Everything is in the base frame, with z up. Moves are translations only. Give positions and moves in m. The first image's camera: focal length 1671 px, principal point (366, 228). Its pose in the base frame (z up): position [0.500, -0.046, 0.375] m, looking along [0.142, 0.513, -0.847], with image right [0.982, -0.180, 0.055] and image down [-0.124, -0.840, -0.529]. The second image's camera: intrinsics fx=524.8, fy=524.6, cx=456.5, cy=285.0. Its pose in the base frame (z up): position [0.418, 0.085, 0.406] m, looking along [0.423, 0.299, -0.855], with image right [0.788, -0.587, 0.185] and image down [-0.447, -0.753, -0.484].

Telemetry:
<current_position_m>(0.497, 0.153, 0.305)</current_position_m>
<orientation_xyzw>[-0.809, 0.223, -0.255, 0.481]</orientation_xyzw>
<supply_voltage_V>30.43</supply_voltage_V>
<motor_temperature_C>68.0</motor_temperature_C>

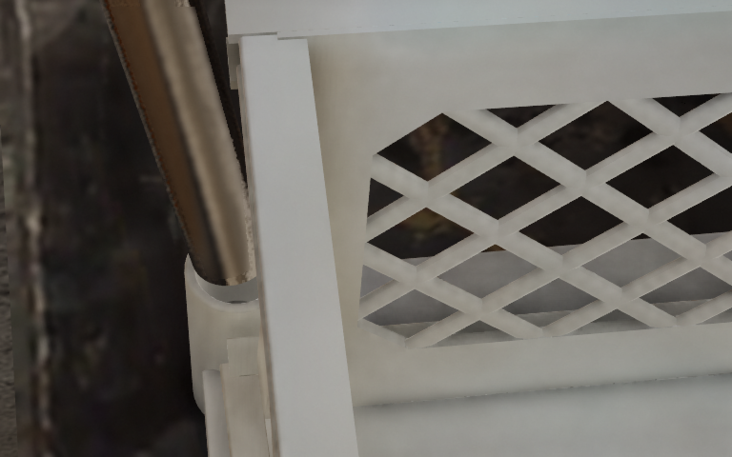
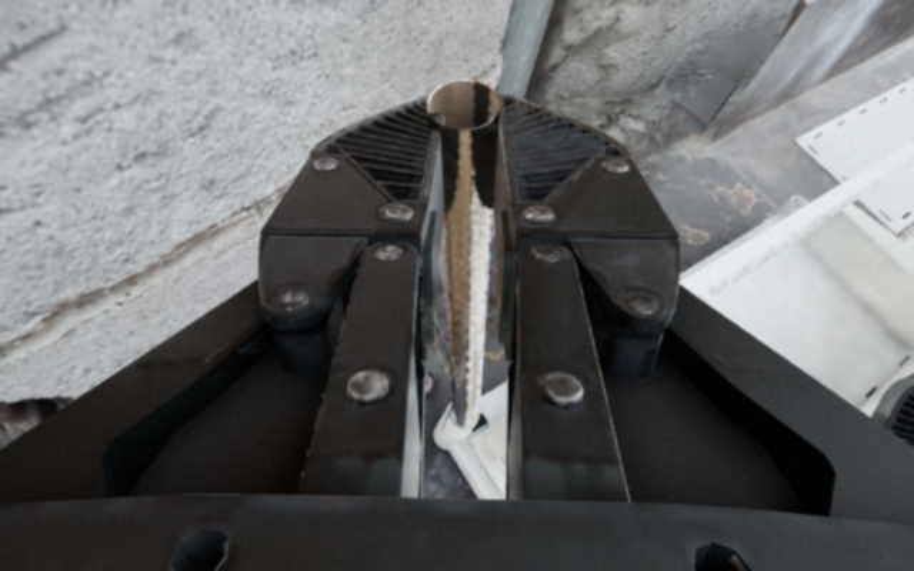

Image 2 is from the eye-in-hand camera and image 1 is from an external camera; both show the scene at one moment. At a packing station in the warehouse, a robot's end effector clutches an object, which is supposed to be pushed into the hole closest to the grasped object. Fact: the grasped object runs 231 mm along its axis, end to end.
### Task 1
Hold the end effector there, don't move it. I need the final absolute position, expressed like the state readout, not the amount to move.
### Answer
(0.497, 0.153, 0.305)
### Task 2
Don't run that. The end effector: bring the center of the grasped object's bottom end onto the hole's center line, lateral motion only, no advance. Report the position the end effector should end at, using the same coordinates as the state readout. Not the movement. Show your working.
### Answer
Now at (0.497, 0.153, 0.305)
Move by (0.001, 0.002, 0.000)
x: 0.497 + 0.001 = 0.498
y: 0.153 + 0.002 = 0.155
z: 0.305 + 0.000 = 0.305
Answer: (0.498, 0.155, 0.305)
